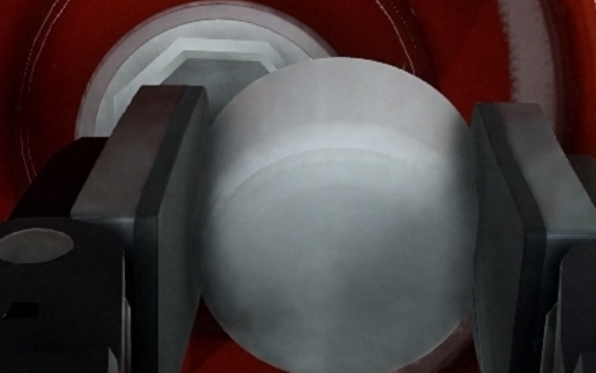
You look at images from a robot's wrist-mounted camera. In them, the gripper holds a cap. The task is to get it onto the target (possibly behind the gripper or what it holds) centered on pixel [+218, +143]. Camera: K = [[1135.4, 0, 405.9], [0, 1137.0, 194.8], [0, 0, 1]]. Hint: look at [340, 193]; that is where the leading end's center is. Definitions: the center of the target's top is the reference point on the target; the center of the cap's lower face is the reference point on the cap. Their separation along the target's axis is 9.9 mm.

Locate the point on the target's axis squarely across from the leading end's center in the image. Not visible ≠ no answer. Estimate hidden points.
[217, 143]
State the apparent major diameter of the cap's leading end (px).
290 px
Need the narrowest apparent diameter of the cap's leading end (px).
255 px
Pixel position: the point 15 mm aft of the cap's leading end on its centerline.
[340, 264]
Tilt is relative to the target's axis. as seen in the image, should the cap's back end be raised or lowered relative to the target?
it should be raised.
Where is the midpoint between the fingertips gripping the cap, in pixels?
[341, 171]
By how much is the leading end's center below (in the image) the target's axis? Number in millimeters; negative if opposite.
5.6
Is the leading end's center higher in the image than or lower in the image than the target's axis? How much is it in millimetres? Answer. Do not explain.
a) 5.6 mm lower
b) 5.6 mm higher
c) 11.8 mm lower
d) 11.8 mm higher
a
